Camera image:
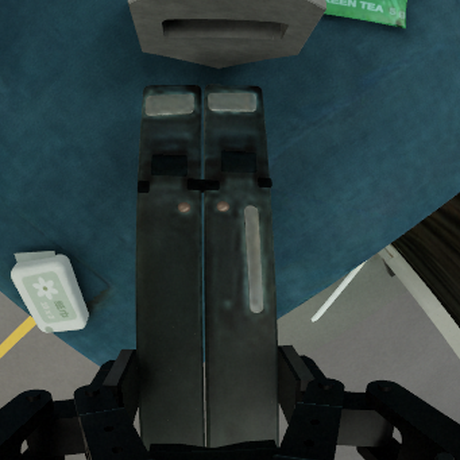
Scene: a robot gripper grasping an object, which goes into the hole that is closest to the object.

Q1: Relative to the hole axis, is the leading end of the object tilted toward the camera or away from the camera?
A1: Away
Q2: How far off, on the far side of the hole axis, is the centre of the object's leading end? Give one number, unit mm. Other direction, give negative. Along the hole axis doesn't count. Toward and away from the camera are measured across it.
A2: +17.0
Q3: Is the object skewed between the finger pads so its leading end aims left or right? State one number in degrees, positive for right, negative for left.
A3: +1
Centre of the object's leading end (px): (202, 91)
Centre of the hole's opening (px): (224, 28)
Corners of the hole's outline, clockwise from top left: (161, 19), (289, 23), (281, 40), (164, 37)
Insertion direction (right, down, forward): [-0.01, -1.00, -0.08]
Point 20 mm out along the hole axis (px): (225, 64)
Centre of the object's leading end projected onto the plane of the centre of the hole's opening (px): (202, 45)
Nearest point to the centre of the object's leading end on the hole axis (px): (226, 77)
